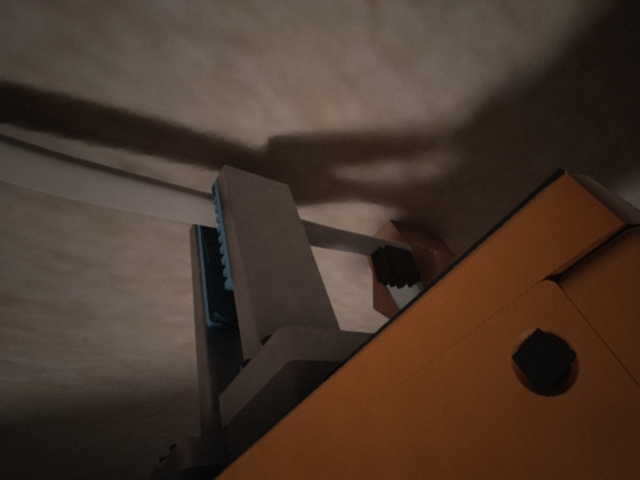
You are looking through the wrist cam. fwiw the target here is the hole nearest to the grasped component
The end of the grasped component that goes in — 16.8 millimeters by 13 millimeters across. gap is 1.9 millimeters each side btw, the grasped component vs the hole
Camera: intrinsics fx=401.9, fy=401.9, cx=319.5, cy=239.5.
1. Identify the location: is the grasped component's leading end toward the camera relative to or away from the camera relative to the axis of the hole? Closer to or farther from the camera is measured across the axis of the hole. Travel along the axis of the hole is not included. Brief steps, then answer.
Leading end at (412, 268), hole at (402, 282)
Gap along the axis ≈ 4.4 mm
Pushed straight in, it lands at (417, 269)
Its miss has a component of 12.2 px toward the camera
Scale that way ≈ 1.82 px/mm
Offset = 12.2 / 1.82 = 6.7 mm
Answer: Toward
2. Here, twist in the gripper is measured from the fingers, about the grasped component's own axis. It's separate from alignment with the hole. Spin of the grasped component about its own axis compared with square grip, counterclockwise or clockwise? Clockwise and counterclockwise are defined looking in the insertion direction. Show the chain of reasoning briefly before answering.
Across its leading end, its midline runs from (406, 253) to (418, 284)
Square in the fingers, that would run from (404, 254) to (419, 283)
So it's rolled about 7° clockwise
Answer: Clockwise
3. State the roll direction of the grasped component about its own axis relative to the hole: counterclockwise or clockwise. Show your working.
Across its leading end, its midline runs from (406, 253) to (418, 284)
Matched to the hole, that would run from (404, 254) to (419, 283)
So it's rolled about 7° clockwise
Answer: Clockwise
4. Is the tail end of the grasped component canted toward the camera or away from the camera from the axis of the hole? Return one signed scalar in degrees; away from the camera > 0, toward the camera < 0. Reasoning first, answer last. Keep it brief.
Leading end at (412, 268)
50 mm back along its center line: (320, 246)
If it were straight, that would be at (330, 248)
The difference has a component of 10.4 px away from the camera
At about 1.79 px/mm, that's 10.4 / 1.79 = 5.8 mm
Its tail end leans asin(5.8 / 50) = 7° that way, so its leading end points toward the camera
Answer: 7
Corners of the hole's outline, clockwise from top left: (381, 275), (405, 254), (426, 290), (399, 311)
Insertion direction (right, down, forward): [0.74, 0.19, 0.65]
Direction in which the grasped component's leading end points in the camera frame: [0.81, 0.20, 0.55]
